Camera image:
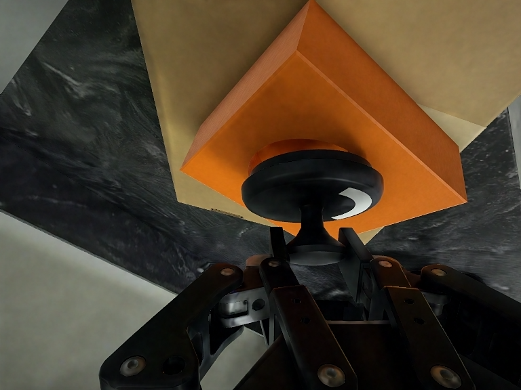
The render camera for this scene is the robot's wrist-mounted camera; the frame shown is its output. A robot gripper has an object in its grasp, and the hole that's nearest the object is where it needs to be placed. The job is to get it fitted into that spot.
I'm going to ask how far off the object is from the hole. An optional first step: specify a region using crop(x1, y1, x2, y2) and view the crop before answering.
crop(160, 40, 460, 340)
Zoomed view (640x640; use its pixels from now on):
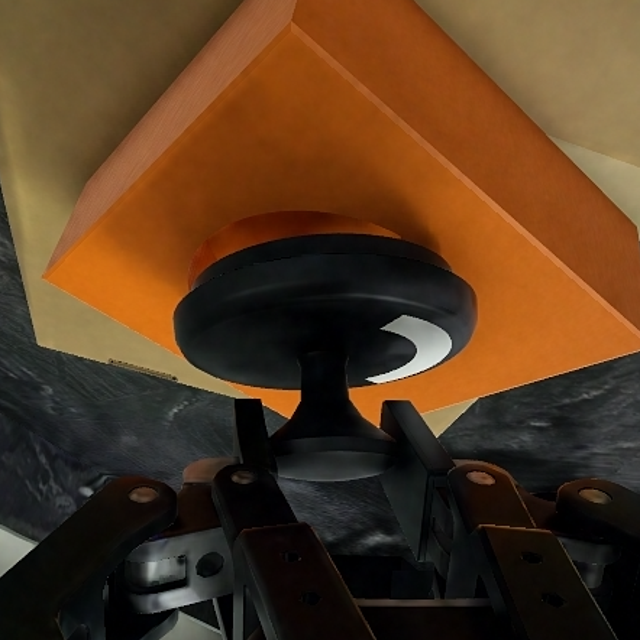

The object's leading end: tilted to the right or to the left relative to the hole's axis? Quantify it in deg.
12° left

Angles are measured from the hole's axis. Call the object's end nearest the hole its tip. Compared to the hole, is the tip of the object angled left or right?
Left.

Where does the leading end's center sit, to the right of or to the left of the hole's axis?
right

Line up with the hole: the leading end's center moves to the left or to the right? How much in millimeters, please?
0.8 mm left

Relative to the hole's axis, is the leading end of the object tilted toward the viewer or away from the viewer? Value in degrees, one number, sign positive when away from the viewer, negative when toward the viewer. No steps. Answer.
-13

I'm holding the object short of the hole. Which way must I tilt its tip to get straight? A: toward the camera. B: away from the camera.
B

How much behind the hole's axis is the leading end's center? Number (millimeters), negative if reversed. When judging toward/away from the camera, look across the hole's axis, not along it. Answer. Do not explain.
-18.1

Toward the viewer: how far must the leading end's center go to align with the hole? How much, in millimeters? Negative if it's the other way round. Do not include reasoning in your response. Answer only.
-18.1
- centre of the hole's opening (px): (314, 304)
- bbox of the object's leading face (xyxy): [190, 233, 453, 340]
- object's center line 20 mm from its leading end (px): (323, 369)
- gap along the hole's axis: 10.6 mm
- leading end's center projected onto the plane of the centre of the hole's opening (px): (324, 265)
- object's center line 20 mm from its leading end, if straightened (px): (307, 360)
